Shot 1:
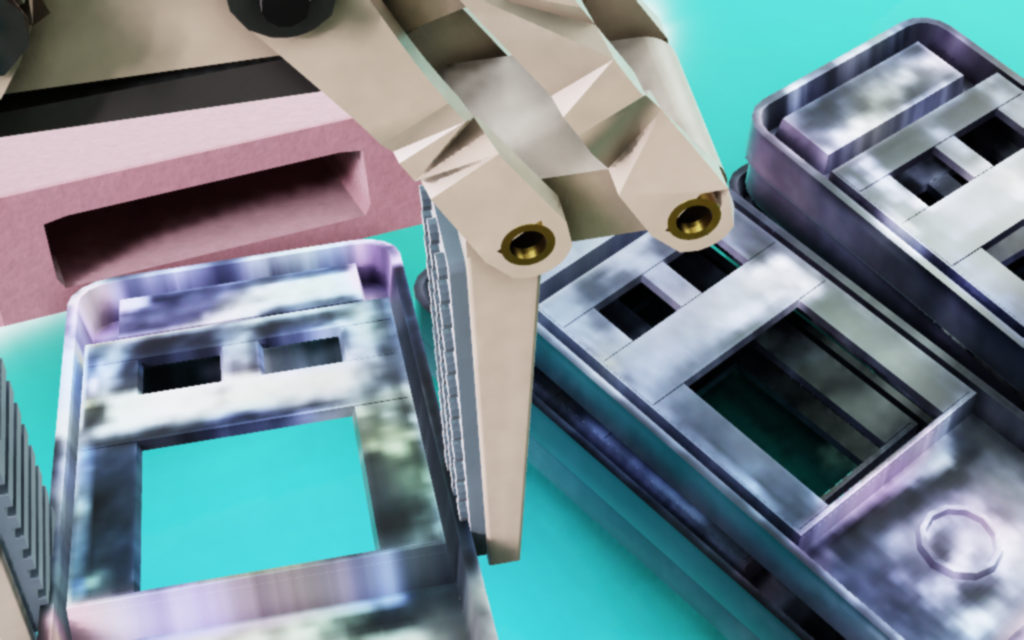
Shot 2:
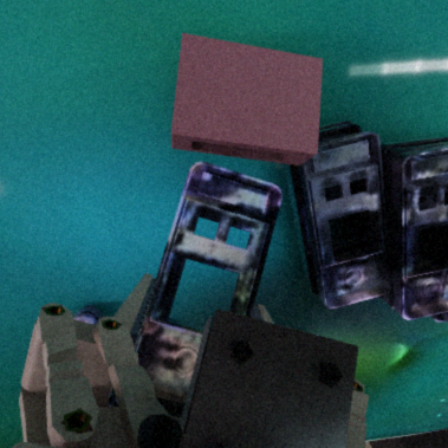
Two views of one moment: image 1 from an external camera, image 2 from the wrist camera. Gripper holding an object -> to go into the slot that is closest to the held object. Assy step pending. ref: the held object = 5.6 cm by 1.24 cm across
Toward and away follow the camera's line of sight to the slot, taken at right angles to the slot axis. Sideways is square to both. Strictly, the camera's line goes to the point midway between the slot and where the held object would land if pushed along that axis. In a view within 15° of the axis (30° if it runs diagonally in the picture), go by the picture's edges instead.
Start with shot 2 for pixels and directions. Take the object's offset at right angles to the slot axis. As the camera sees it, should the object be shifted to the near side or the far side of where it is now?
the near side
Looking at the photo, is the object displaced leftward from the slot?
Yes
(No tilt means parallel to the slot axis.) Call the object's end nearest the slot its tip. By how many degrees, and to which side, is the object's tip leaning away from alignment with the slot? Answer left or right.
11 degrees, right
